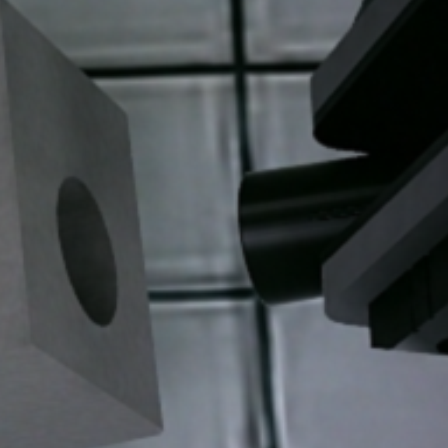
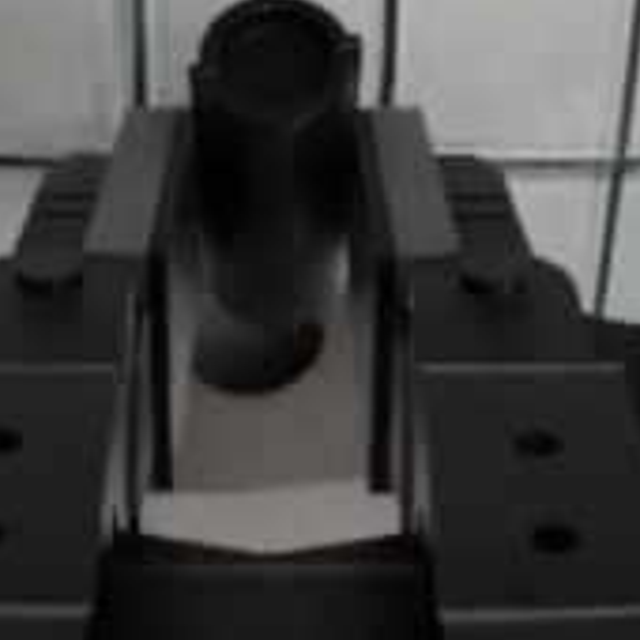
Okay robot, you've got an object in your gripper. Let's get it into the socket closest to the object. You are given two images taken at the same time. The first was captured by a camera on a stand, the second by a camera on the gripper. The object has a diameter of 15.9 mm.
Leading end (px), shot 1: (258, 239)
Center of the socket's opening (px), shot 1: (87, 251)
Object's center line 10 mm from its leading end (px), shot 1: (342, 226)
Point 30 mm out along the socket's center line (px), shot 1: (326, 195)
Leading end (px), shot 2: (275, 263)
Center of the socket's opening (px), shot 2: (249, 324)
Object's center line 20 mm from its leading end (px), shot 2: (275, 175)
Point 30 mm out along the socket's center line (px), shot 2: (227, 215)
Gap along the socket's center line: 21.9 mm
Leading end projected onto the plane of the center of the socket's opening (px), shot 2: (286, 338)
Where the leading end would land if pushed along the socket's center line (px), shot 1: (84, 279)
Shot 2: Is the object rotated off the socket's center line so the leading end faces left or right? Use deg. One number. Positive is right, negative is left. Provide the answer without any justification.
-3.8
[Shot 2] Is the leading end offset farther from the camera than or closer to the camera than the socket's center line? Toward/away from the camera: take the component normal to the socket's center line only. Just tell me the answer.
Closer
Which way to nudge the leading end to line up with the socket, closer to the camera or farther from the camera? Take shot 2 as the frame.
Farther
